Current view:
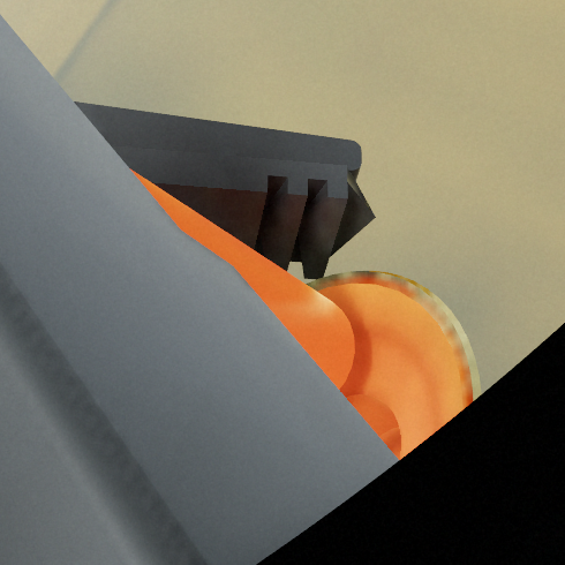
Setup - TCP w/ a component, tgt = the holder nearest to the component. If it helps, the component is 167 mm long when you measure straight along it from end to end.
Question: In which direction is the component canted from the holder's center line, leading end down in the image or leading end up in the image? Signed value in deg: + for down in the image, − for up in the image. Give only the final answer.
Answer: -1
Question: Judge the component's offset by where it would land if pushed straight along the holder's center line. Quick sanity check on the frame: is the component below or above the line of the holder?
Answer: Above
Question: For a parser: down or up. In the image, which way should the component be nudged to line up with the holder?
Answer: down
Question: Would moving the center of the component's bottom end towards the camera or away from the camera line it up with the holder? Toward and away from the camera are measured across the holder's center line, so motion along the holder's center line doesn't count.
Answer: towards
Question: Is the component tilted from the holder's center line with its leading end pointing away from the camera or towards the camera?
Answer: away
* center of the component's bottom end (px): [303, 354]
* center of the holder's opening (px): [317, 438]
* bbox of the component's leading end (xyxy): [250, 296, 358, 414]
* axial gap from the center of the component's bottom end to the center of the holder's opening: 2 mm
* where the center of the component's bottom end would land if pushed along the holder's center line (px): [315, 361]
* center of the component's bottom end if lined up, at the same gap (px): [304, 432]
